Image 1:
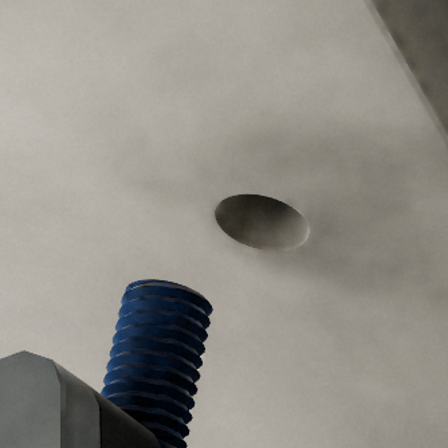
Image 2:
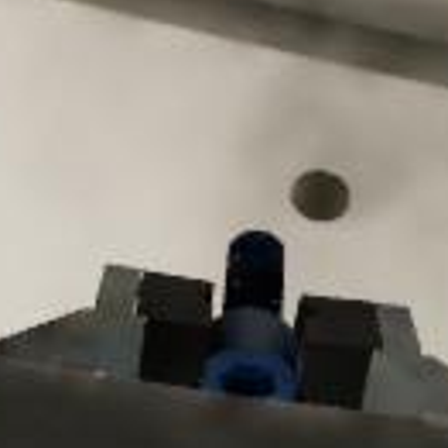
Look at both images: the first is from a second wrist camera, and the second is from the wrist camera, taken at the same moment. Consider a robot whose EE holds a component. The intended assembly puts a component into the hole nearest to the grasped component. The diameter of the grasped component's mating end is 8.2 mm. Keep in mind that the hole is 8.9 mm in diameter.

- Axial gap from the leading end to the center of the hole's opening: 12.9 mm
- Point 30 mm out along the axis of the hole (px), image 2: (289, 322)
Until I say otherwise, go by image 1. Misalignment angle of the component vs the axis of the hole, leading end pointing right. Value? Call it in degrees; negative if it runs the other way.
-5
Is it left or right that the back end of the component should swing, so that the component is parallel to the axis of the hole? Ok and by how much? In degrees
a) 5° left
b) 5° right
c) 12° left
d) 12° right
a
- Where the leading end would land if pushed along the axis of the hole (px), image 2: (271, 200)
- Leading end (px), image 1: (168, 297)
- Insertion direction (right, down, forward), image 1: [0.24, -0.79, 0.56]
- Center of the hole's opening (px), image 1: (261, 225)
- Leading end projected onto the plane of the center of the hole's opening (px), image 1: (203, 183)
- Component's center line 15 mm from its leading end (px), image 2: (251, 317)
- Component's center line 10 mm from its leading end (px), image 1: (146, 401)
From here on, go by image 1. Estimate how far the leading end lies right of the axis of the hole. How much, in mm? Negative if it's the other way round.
-6.4
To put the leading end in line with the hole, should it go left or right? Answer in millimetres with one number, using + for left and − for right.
-6.4
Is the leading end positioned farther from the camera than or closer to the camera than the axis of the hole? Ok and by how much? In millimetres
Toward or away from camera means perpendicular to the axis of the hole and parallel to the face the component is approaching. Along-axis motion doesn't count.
4.1 mm closer
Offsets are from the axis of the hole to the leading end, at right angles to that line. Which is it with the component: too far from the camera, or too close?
Too close to the camera, 4.1 mm.
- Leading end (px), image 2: (256, 250)
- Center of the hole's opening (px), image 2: (320, 196)
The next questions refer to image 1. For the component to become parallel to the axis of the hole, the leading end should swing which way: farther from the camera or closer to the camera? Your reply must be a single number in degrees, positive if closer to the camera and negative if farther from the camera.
-6
